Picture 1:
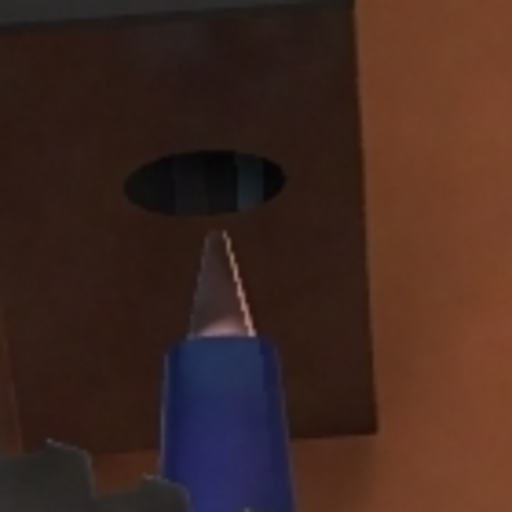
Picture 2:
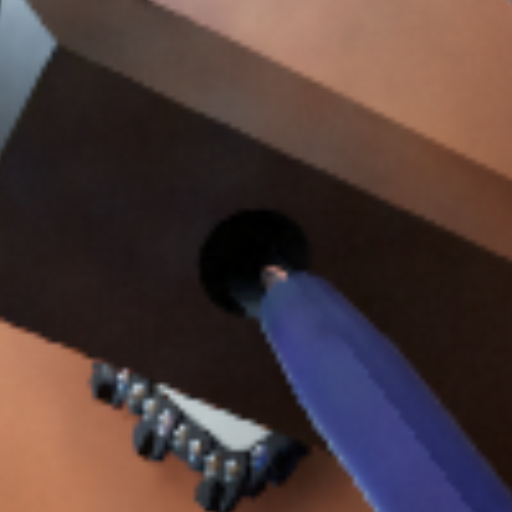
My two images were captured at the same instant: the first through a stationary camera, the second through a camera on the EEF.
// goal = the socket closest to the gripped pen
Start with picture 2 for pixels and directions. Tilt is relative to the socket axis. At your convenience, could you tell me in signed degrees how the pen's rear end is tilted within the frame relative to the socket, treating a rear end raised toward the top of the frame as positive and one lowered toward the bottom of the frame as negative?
-3°
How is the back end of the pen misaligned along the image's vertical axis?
Tilted down
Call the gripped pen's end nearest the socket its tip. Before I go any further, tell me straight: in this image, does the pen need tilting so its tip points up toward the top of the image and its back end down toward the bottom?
No
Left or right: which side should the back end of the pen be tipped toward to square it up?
Left
